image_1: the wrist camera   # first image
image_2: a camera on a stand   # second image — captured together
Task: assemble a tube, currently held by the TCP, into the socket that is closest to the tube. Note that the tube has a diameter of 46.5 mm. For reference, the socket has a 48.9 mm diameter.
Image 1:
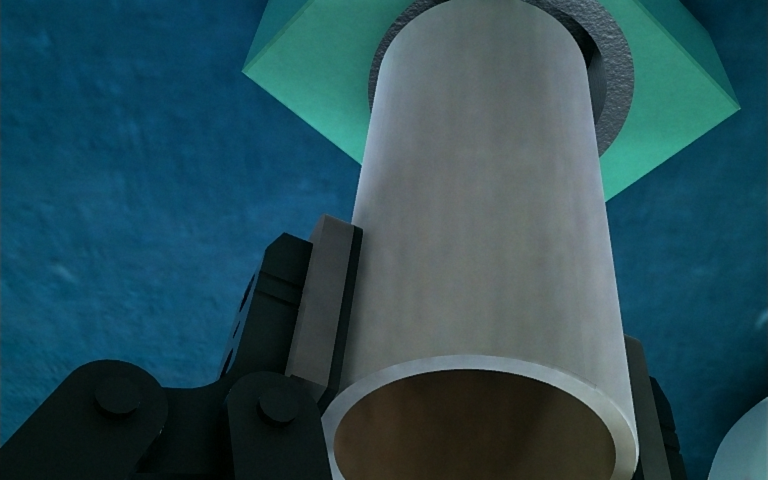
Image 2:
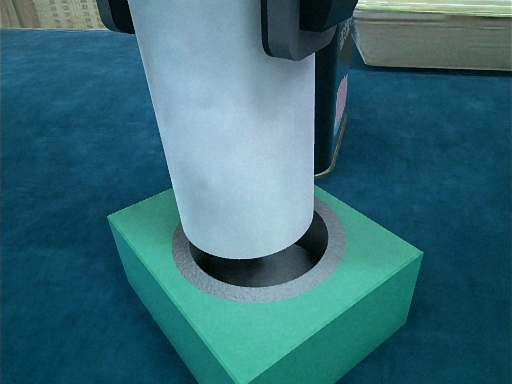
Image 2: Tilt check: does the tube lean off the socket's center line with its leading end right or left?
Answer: right
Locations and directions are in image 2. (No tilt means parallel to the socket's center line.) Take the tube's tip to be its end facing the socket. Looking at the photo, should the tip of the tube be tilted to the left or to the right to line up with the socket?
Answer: To the left.
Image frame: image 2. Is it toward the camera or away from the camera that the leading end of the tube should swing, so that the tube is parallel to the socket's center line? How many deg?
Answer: toward, 1.4 degrees
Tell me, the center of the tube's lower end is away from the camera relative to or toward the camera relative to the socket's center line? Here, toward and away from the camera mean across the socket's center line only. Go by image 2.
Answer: away
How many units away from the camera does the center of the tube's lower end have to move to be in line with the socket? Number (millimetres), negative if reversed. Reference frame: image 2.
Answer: -6
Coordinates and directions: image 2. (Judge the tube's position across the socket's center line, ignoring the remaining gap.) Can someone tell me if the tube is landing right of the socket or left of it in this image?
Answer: It's landing left of it.
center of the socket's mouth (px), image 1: [499, 95]
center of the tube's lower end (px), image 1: [481, 91]
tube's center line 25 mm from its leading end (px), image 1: [479, 159]
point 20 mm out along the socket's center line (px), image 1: [501, 144]
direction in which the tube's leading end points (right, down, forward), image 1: [0.09, -0.67, 0.74]
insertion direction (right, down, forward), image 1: [0.07, -0.65, 0.76]
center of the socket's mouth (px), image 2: [258, 234]
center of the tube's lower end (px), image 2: [247, 211]
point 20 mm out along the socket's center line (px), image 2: [255, 188]
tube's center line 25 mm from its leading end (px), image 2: [240, 151]
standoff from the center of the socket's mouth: 6 mm
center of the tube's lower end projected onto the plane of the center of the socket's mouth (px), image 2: [248, 224]
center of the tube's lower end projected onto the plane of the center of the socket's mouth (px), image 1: [480, 77]
